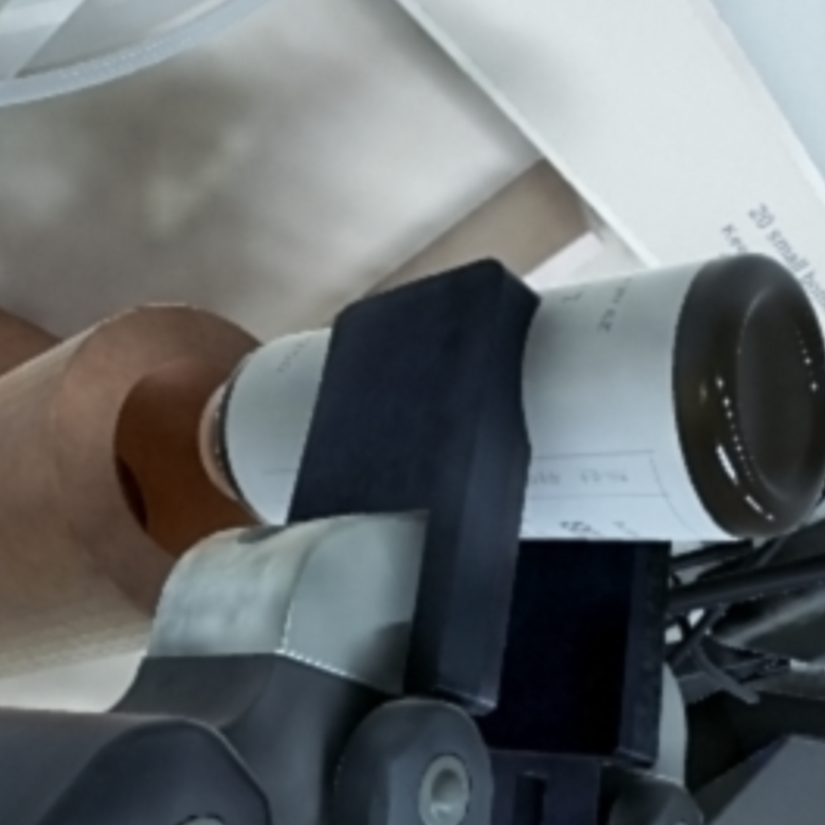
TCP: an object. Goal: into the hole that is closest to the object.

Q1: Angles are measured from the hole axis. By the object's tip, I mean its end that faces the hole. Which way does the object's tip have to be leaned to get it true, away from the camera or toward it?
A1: Toward
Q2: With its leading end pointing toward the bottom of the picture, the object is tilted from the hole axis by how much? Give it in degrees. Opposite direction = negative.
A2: -9.4
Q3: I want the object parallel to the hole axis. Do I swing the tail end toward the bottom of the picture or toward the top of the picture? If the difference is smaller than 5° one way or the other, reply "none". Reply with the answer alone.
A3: Up
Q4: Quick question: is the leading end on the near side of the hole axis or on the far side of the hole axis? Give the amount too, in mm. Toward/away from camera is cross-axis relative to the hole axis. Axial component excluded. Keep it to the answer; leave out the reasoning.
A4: Near side, 3.3 mm
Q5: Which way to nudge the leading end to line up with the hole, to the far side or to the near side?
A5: Far side
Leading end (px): (253, 439)
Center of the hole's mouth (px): (209, 463)
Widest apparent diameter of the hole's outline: 216 px
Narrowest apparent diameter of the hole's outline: 169 px
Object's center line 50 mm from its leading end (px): (583, 411)
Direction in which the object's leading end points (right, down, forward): [-0.77, 0.05, 0.64]
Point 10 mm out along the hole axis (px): (258, 445)
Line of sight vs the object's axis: 37.4°
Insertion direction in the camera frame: [-0.79, 0.24, 0.57]
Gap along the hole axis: 13.1 mm
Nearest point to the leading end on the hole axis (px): (273, 440)
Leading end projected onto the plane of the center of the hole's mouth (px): (188, 463)
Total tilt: 11.6°
